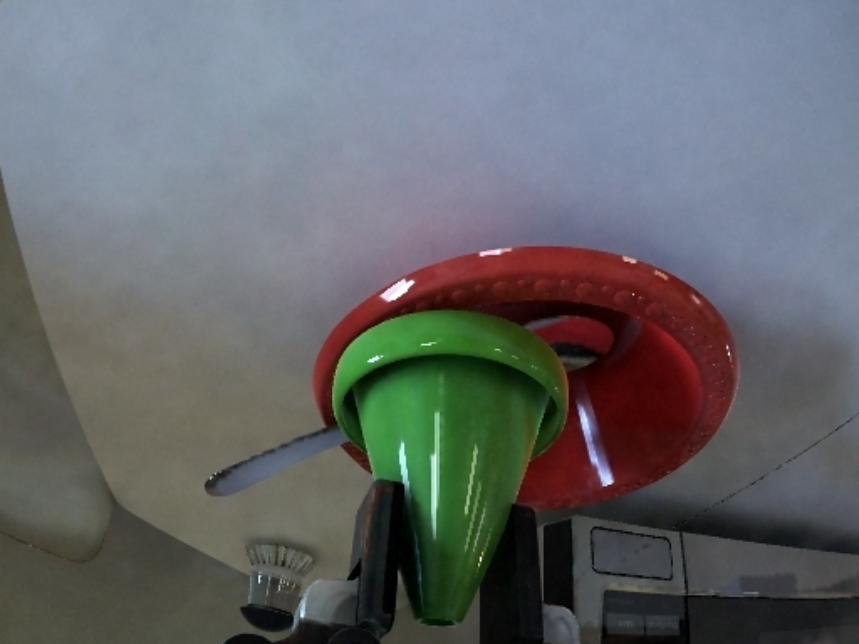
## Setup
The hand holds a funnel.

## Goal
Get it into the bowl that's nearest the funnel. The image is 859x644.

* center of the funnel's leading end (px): [451, 389]
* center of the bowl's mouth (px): [527, 432]
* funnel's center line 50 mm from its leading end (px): [443, 548]
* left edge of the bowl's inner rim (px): [339, 430]
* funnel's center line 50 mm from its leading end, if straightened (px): [439, 548]
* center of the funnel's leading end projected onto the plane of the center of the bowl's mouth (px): [451, 384]

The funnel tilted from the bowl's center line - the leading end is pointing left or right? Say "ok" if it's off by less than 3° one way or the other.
ok

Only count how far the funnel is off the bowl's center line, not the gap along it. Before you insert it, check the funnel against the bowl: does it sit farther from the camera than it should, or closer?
Closer

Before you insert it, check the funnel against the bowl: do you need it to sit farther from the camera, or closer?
Farther
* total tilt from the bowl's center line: 1°
